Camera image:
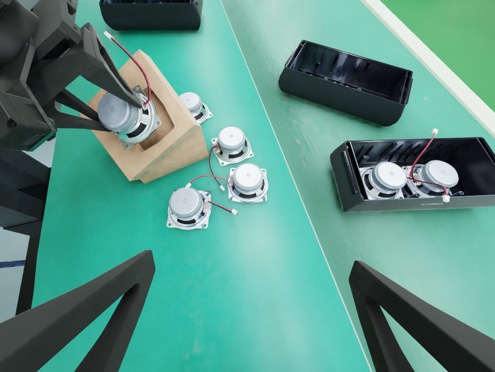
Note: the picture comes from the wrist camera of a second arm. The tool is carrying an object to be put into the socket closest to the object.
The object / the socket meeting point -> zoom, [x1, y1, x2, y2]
[90, 50, 220, 180]
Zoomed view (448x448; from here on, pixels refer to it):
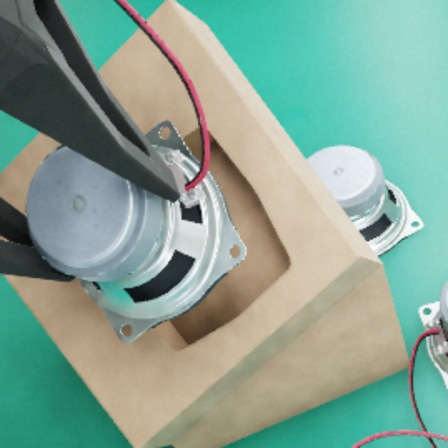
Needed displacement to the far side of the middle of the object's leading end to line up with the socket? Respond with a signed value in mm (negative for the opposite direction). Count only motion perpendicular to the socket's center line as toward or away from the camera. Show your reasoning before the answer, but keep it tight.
Leading end at [151, 235], socket at [189, 242]
Gap along the axis ≈ 17.4 mm
Pushed straight in, it lands at [181, 242]
Its miss has a component of 7.9 px to the far side
Scale that way ≈ 2.3 px/mm
Offset = 7.9 / 2.3 = 3.4 mm
Answer: -3.4
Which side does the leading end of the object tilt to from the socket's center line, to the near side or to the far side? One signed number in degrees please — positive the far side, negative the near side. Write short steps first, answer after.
If it were straight, the object would be seen about 37° from end-on
It's seen about 40° from end-on
Its back end leans 40 - 37 = 3° to the far side, so its leading end points to the near side
Answer: -3
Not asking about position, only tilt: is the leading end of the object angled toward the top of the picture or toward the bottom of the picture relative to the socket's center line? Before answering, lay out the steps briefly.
Leading end at [151, 235]
50 mm back along its center line: [40, 188]
If it were straight, that would be at [43, 208]
The difference has a component of 18.0 px toward the top of the picture
At about 3.27 px/mm, that's 18.0 / 3.27 = 5.5 mm
Its back end leans asin(5.5 / 50) = 6° that way, so its leading end points toward the bottom of the picture
Answer: Down
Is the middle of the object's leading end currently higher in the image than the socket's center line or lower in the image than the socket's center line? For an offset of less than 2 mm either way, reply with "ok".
ok
